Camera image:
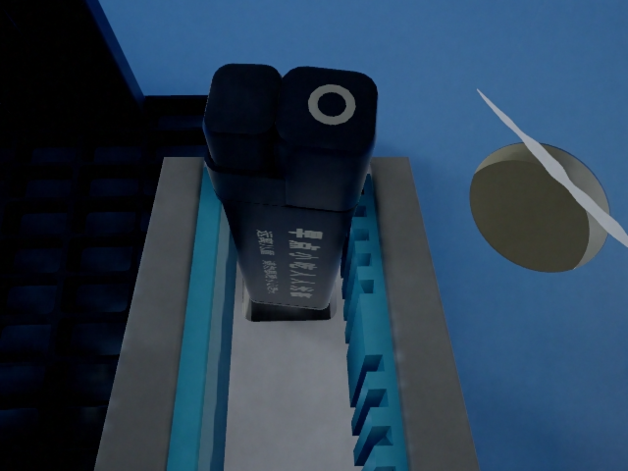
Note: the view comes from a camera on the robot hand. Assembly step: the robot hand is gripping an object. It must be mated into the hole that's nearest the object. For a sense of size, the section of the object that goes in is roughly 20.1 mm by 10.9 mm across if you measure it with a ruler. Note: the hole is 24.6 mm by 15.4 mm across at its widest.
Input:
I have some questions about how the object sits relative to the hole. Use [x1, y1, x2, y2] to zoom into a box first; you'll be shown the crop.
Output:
[160, 120, 390, 350]
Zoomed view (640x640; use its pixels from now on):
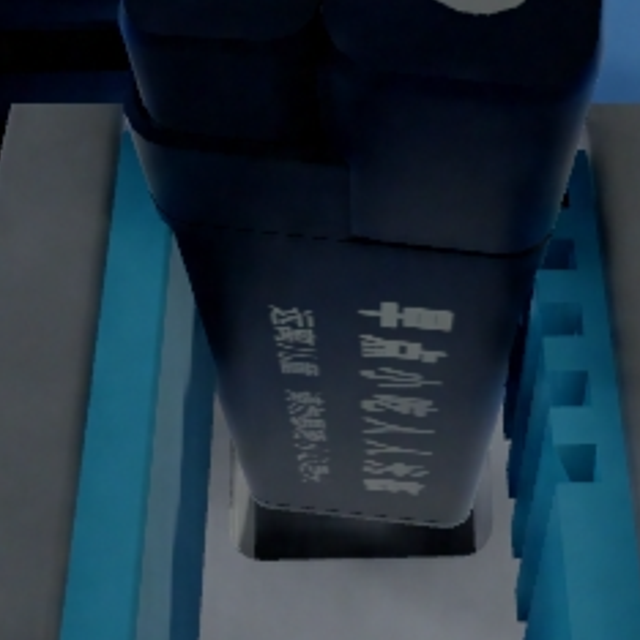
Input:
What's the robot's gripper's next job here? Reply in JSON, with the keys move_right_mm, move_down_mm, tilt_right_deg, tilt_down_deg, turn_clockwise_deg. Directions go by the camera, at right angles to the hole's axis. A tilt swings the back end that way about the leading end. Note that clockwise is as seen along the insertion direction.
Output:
{"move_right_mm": -0.4, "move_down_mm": 0.1, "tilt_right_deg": -1, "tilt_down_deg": 1, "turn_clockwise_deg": -7}
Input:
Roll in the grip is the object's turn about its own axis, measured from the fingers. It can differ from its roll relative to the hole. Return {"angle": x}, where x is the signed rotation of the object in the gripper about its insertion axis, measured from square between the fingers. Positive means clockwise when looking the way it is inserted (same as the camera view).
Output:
{"angle": 7}
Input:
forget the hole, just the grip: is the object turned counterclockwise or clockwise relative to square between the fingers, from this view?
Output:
clockwise
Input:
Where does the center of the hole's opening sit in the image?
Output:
[361, 477]
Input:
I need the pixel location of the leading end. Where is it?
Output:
[364, 461]
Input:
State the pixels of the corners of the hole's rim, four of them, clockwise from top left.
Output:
[231, 401], [488, 397], [495, 556], [228, 561]
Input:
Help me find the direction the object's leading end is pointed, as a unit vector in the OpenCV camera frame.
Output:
[-0.04, 0.35, 0.94]
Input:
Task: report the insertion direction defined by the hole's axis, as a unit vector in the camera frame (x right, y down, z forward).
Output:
[-0.03, 0.34, 0.94]
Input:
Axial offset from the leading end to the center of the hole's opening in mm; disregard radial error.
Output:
Unclear when looking along the axis: probably 0 to 12 mm. A side view would settle it.
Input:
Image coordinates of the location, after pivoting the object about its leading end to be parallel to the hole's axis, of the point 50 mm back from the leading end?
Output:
[352, 247]
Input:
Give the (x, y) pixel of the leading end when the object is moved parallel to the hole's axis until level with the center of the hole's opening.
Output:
[365, 476]
